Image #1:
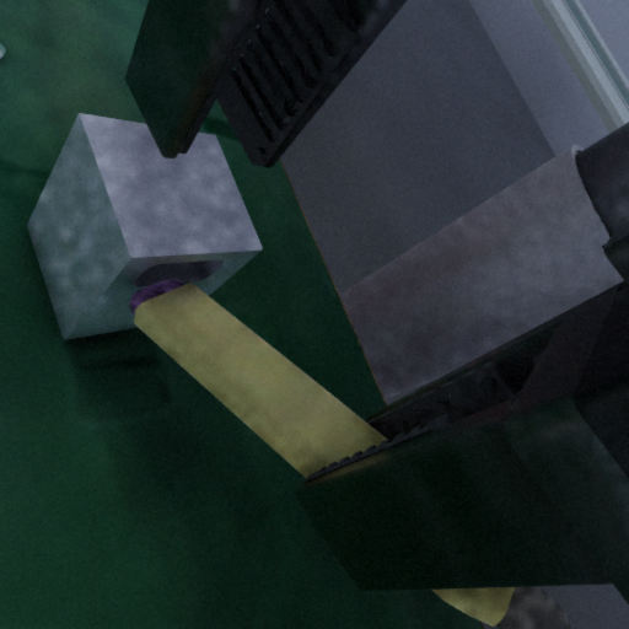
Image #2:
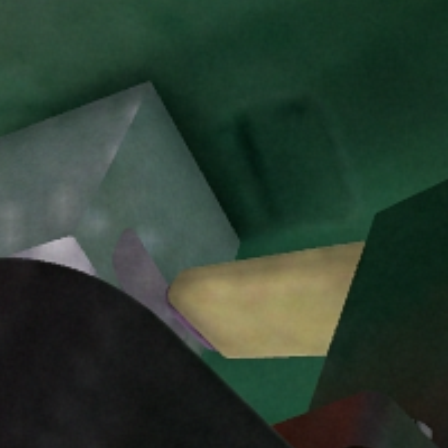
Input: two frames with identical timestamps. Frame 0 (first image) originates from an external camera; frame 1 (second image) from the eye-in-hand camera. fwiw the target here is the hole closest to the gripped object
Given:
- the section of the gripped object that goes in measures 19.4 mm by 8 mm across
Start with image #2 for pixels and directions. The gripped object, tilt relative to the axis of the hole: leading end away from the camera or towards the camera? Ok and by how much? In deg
away, 30 degrees
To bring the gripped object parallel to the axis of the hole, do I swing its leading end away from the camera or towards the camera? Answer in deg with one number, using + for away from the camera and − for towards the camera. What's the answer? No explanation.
-30
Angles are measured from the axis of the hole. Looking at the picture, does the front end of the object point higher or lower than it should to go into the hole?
higher
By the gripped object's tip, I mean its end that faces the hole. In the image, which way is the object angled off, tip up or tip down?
Tip up
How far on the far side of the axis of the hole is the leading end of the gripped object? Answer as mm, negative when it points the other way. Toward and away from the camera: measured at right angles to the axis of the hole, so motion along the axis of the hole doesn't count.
+7
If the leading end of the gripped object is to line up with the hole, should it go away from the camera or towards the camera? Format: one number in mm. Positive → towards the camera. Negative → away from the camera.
+7
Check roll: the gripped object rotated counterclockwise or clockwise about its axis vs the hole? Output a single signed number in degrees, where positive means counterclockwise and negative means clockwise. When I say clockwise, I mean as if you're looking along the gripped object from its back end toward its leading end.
+5
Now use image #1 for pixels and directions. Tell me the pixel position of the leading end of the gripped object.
(150, 291)
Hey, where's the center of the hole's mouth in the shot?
(180, 273)
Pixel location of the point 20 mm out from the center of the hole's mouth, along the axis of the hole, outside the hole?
(205, 339)
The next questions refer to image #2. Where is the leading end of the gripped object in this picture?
(191, 315)
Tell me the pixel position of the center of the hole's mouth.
(151, 294)
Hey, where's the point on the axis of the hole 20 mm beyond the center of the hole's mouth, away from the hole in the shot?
(247, 266)
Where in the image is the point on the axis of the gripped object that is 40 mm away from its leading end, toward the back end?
(328, 303)
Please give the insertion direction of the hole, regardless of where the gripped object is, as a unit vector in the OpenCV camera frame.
[-0.86, 0.22, 0.46]
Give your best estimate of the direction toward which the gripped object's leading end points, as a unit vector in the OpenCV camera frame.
[-0.55, 0.02, 0.83]
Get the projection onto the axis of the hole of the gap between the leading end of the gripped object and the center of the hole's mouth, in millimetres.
3 mm
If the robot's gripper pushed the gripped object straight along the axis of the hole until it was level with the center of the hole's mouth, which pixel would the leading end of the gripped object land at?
(177, 319)
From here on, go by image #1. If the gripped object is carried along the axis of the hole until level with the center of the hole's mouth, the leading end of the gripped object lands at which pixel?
(147, 281)
